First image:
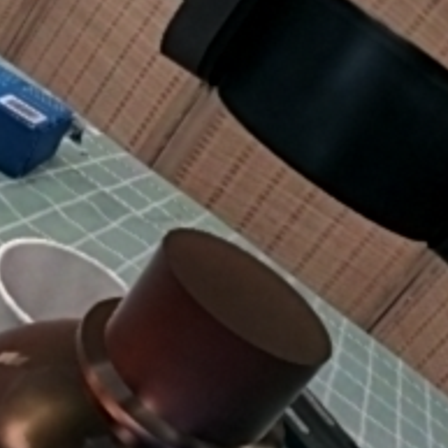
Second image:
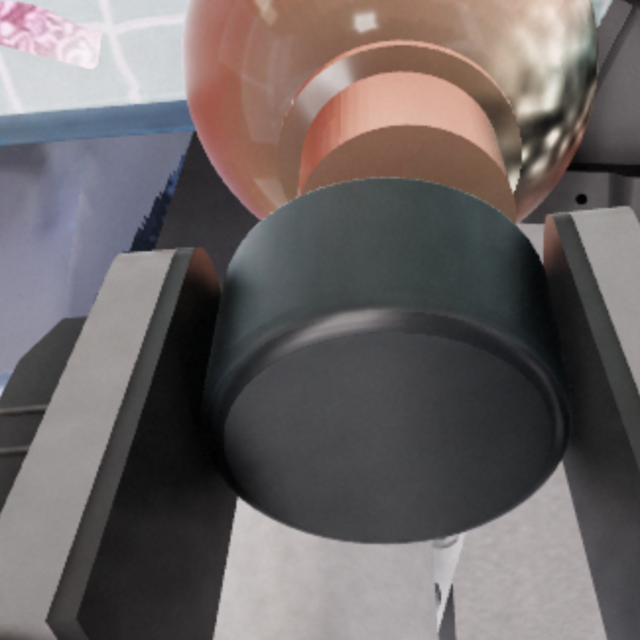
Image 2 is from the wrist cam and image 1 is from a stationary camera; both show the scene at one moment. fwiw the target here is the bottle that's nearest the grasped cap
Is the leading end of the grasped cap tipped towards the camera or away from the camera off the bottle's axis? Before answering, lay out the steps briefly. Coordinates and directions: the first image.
If it were straight, the grasped cap would be seen about 82° from end-on
It's seen about 79° from end-on
Its back end leans 82 - 79 = 3° towards the camera, so its leading end points away from the camera
Final answer: Away
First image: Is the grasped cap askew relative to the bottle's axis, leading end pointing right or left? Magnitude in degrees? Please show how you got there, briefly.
Leading end at (327, 158)
10 mm back along its center line: (378, 90)
If it were straight, that would be at (381, 92)
The difference has a component of 2.4 px left
At about 8.8 px/mm, that's 2.4 / 8.8 = 0.3 mm
Its back end leans asin(0.3 / 10) = 2° that way, so its leading end points right
Final answer: 2° right
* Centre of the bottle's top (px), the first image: (251, 292)
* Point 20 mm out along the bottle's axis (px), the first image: (354, 161)
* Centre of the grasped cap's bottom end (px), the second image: (387, 313)
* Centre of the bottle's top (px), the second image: (406, 226)
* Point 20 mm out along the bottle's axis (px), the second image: (417, 340)
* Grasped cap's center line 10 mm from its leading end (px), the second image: (388, 390)
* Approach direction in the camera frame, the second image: [-0.06, -0.63, 0.78]
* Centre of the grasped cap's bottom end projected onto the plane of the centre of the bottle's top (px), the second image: (382, 212)
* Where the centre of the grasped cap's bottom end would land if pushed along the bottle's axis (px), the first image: (238, 274)
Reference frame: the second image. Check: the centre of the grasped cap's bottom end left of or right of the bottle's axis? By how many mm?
2.7 mm left
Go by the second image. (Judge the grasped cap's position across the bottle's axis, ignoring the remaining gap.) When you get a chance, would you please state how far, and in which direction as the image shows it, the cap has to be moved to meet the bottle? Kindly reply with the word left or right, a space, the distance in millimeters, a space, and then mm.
right 2.7 mm
